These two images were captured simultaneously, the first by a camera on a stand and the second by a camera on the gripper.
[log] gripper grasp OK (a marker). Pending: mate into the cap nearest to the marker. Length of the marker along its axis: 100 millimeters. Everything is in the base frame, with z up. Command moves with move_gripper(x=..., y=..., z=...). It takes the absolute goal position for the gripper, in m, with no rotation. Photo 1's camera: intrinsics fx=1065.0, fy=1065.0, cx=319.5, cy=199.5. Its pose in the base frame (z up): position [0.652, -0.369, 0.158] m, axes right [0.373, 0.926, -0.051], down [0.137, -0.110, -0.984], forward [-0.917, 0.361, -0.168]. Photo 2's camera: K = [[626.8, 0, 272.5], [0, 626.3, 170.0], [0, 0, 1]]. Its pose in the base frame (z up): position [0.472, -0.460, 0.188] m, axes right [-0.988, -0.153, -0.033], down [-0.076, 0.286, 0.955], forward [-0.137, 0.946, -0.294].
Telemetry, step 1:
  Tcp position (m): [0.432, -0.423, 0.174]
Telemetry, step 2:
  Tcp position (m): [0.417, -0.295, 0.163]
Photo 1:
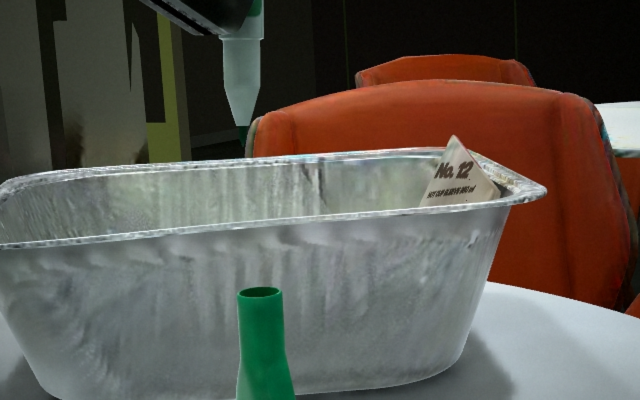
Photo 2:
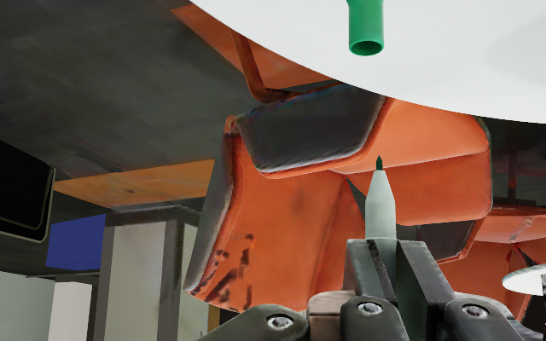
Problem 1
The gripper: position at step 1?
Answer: [0.432, -0.423, 0.174]
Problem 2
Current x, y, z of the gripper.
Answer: [0.417, -0.295, 0.163]
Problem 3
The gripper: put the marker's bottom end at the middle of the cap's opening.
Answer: move_gripper(x=0.420, y=-0.294, z=0.129)
